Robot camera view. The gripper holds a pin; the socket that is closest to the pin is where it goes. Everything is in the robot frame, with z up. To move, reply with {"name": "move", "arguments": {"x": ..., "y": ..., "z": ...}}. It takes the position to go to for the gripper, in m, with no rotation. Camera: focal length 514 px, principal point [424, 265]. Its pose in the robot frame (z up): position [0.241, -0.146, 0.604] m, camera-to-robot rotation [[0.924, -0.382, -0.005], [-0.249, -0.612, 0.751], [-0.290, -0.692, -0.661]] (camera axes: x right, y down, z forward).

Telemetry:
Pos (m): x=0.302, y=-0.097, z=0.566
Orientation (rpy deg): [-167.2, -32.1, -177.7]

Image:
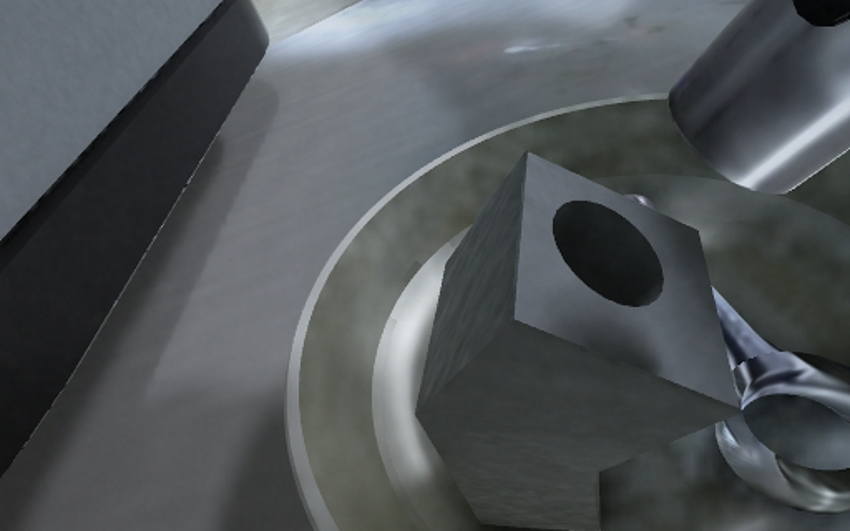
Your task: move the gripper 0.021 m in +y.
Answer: {"name": "move", "arguments": {"x": 0.302, "y": -0.076, "z": 0.566}}
